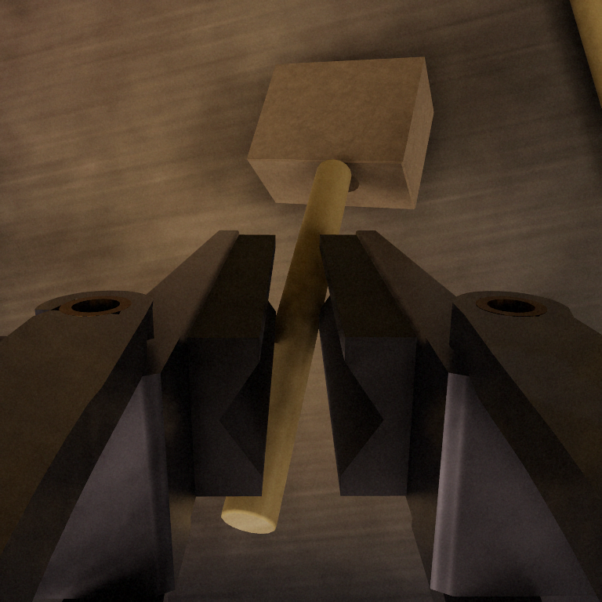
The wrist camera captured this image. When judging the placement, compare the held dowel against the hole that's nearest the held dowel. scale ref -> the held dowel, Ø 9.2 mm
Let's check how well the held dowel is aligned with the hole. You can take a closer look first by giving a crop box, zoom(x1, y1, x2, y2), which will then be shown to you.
zoom(210, 90, 420, 300)
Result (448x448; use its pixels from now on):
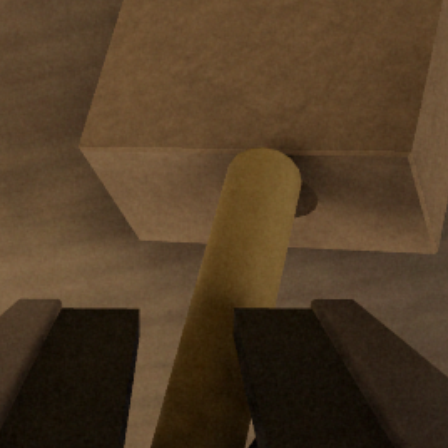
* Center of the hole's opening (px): (275, 194)
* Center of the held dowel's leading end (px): (264, 176)
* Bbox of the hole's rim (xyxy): [233, 170, 317, 218]
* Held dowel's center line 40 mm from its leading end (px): (206, 415)
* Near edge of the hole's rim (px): (281, 172)
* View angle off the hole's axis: 60 degrees
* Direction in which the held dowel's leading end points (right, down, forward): [0.19, -0.76, 0.63]
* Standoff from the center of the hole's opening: 0.0026 m
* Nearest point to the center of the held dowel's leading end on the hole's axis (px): (271, 211)
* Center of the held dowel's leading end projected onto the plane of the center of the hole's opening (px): (268, 159)
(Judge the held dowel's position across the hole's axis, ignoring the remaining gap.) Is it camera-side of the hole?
Yes.
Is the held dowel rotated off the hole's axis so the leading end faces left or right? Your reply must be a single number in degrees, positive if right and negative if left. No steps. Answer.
0
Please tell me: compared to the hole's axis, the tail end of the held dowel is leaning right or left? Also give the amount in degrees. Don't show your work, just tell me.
0 degrees
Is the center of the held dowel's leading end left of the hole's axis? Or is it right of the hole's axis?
Left
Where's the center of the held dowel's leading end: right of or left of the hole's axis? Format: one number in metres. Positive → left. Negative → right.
0.0019
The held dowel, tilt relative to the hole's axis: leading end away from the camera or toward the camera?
Away
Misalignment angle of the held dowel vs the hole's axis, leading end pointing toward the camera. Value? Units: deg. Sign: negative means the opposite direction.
-21
